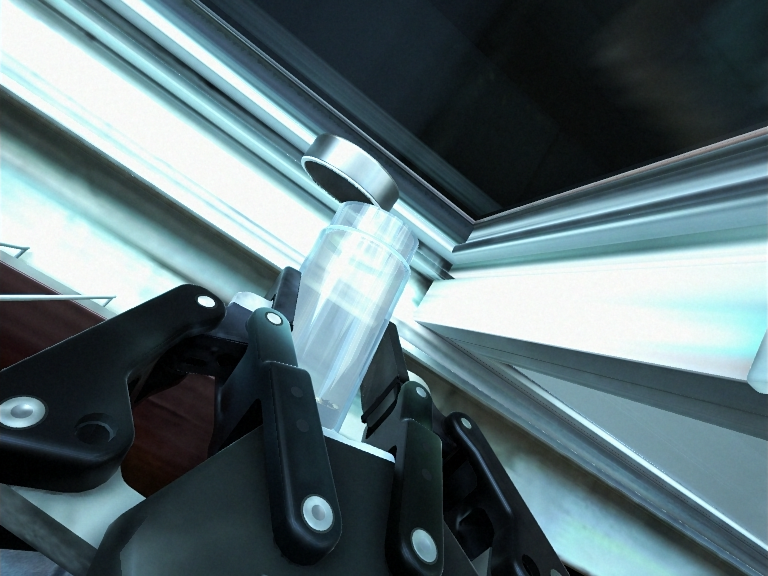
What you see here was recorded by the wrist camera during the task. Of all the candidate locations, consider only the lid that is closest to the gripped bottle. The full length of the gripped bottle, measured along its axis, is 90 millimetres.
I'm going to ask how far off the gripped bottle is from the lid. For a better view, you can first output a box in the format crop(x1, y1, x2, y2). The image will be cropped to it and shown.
crop(230, 90, 590, 450)
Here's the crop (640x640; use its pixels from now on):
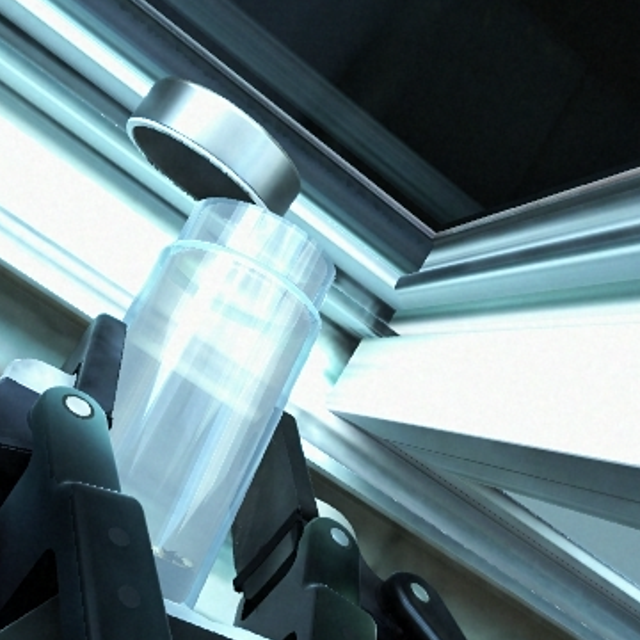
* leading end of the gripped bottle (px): [263, 245]
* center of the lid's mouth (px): [200, 180]
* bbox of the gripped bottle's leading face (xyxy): [193, 197, 336, 286]
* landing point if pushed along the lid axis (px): [275, 228]
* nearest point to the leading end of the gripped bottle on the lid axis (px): [188, 197]
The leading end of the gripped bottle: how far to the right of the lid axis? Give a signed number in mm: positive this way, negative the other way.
21.8
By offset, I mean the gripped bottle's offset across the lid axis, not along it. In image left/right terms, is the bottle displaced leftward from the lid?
No
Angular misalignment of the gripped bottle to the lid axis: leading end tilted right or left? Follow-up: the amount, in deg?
6.5° left
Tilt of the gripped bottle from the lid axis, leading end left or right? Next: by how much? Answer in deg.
6.5° left
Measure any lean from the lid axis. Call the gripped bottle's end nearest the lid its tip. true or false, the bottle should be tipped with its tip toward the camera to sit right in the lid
true
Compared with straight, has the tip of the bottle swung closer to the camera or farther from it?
farther
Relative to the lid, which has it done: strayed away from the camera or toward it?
toward
